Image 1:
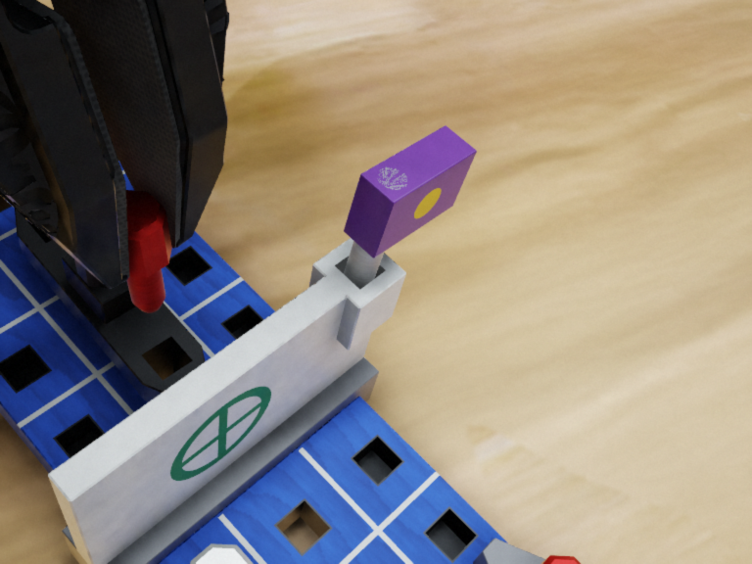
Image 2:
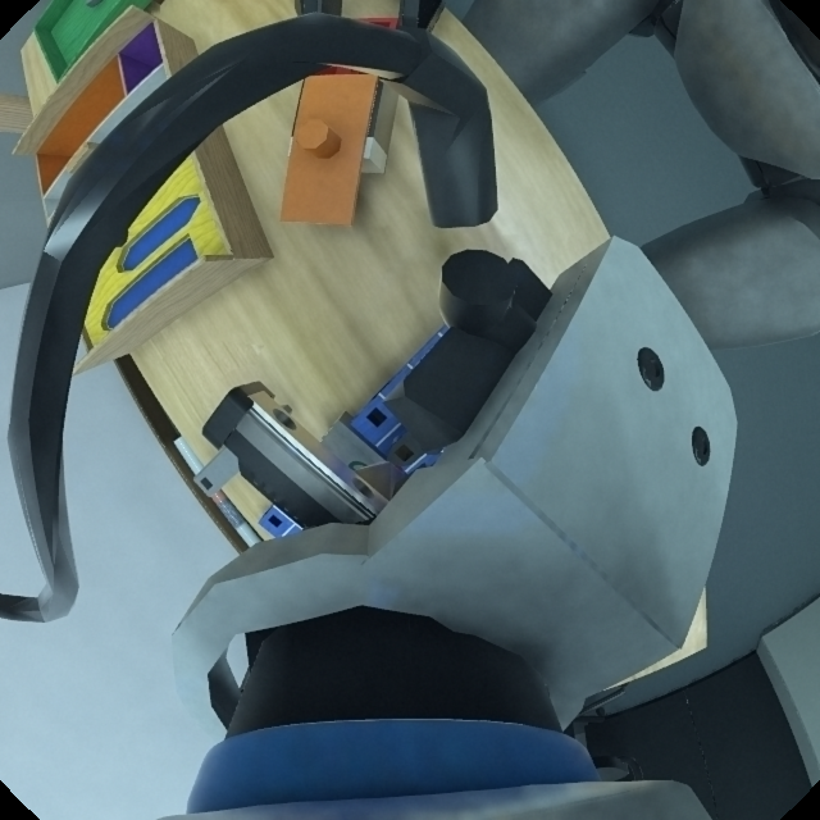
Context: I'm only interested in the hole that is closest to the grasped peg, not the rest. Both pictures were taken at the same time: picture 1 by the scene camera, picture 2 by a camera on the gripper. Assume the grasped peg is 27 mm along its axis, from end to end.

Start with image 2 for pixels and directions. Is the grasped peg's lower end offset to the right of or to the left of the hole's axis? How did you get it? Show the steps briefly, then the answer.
Leading end at (397, 469), hole at (404, 453)
Gap along the axis ≈ 20.3 mm
Pushed straight in, it lands at (404, 448)
Its miss has a component of 1.3 px to the left
Scale that way ≈ 1.95 px/mm
Offset = 1.3 / 1.95 = 0.7 mm
So: left

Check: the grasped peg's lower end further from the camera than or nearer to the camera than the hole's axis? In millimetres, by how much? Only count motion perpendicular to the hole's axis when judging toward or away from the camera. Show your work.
Image 2: leading end at (397, 469), hole at (404, 453)
Image 1: leading end at (150, 304), hole at (167, 357)
Let g be the gap along the axis, d the offset away from image 2's camera, and s the offset to the right in image 2
s ≈ -0.7 mm
In image 2 it looks 7.9 mm out along the axis: 0.49 g + 0.87 d = 7.9
In image 1 it looks 10.4 mm out along the axis: 0.49 g - 0.42 d + 0.77 s = 10.4
Solving: g = 20.3 mm, d = -2.4 mm
So: 2.4 mm nearer
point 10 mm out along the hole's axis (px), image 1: (165, 333)
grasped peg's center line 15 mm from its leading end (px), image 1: (140, 255)
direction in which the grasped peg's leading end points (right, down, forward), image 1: [-0.09, 0.60, 0.79]
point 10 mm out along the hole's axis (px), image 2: (401, 462)
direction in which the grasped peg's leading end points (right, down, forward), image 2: [0.08, -0.30, 0.95]
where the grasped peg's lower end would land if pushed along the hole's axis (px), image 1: (155, 356)
